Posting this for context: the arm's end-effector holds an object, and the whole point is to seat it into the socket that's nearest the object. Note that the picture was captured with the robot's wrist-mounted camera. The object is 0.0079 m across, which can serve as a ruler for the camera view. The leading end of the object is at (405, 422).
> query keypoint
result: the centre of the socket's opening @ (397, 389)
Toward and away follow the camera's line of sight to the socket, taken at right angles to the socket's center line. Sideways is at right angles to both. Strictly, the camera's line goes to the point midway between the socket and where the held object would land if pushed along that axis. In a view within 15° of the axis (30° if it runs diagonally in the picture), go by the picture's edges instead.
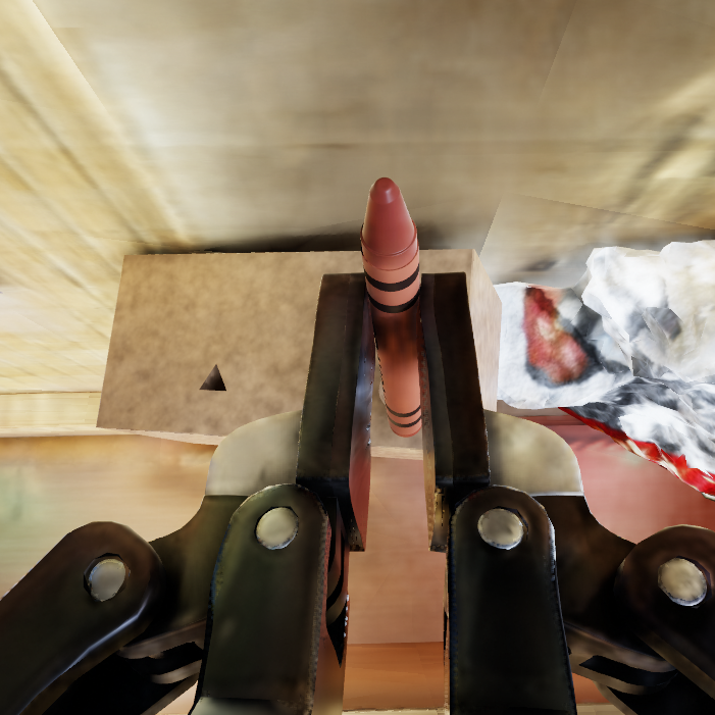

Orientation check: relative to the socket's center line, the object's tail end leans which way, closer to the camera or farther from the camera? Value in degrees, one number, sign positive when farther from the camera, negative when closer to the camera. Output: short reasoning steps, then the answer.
Leading end at (405, 422)
50 mm back along its center line: (396, 321)
If it were straight, that would be at (325, 387)
The difference has a component of 27.5 px closer to the camera
At about 5.69 px/mm, that's 27.5 / 5.69 = 4.8 mm
Its tail end leans asin(4.8 / 50) = 6° that way, so its leading end points farther from the camera
Final answer: -6
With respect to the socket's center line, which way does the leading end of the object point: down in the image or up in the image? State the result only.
down
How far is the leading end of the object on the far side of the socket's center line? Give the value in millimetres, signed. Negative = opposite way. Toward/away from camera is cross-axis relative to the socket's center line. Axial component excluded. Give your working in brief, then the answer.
Leading end at (405, 422), socket at (397, 389)
Gap along the axis ≈ 3.5 mm
Pushed straight in, it lands at (409, 424)
Its miss has a component of 26.3 px closer to the camera
Scale that way ≈ 4.11 px/mm
Offset = 26.3 / 4.11 = 6.4 mm
Final answer: -6.4
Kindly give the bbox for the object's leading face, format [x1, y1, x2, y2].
[389, 406, 422, 438]
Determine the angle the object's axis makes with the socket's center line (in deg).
18
